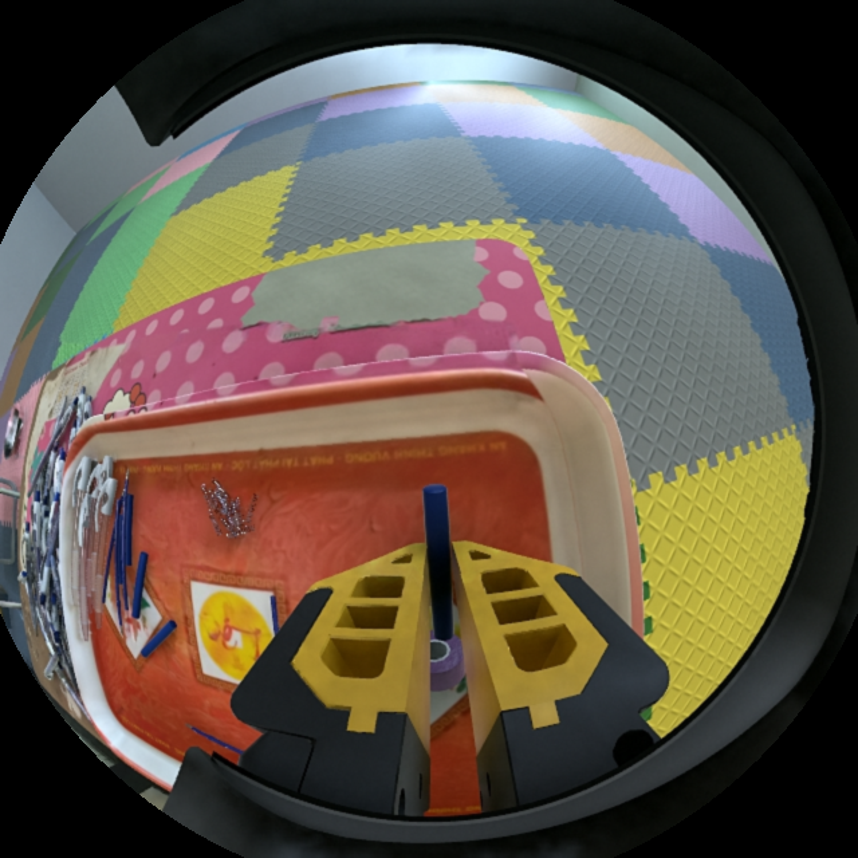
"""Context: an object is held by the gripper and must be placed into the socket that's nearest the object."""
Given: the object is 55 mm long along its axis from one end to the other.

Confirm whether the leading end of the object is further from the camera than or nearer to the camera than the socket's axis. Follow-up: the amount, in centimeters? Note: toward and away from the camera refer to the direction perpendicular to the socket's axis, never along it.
Nearer, 0.98 cm
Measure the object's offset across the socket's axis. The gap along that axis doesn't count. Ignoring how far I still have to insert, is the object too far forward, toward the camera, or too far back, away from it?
It's too far forward.
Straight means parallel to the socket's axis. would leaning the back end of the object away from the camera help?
no
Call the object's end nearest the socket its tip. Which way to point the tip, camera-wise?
Away from the camera.
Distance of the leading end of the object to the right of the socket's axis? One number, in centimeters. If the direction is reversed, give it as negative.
0.40
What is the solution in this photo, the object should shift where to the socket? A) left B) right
A
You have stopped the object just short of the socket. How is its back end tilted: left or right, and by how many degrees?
Right, 2°
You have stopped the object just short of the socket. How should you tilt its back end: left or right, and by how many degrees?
Left, 2°
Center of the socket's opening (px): (434, 650)
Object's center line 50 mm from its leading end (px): (435, 504)
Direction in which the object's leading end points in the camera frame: [0.06, 0.98, 0.17]
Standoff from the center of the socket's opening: 2.09 cm
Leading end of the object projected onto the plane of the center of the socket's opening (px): (447, 667)
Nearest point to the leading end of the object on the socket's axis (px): (430, 616)
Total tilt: 3°
